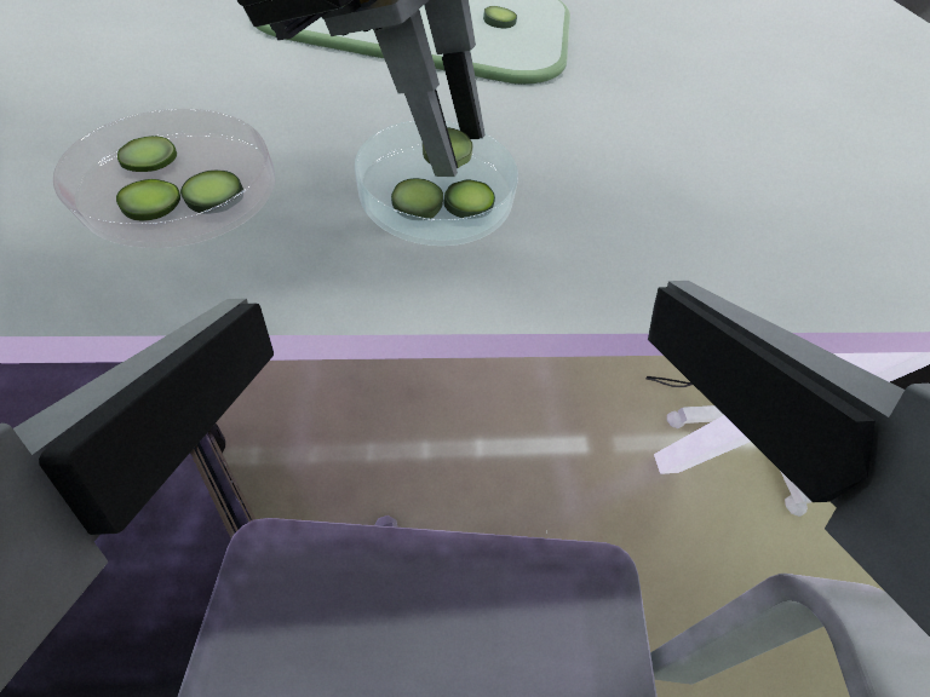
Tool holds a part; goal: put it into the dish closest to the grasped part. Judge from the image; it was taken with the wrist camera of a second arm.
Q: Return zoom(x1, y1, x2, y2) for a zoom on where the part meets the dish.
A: zoom(300, 30, 640, 370)
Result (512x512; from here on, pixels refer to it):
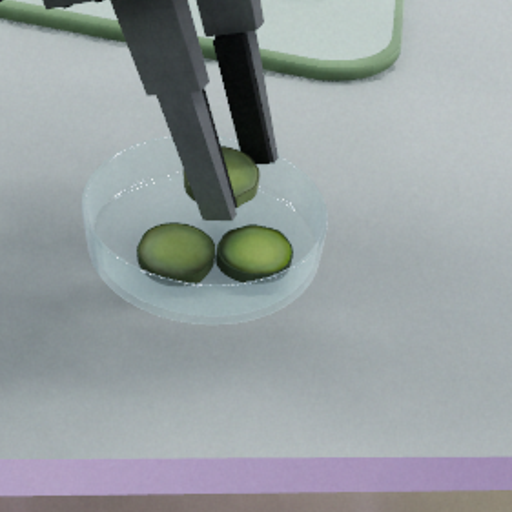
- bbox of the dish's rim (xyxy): [86, 136, 323, 283]
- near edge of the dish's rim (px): [202, 283]
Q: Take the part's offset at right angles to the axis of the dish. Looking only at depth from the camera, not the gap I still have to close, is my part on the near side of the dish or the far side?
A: It's on the far side.
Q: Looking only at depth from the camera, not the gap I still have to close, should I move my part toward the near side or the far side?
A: Toward the near side.
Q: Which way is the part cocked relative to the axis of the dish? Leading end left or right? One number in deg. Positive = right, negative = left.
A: 1.2
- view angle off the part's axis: 54.4°
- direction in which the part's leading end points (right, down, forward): [-0.07, 0.46, 0.88]
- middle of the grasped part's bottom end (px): [222, 183]
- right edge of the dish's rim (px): [323, 212]
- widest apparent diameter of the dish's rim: 239 px
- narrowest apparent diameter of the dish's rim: 146 px
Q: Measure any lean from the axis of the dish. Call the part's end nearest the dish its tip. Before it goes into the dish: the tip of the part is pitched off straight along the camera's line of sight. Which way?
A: Away from the lens
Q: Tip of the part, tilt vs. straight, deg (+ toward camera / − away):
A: -3.5°
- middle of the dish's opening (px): [207, 202]
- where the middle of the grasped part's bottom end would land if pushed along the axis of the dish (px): [222, 188]
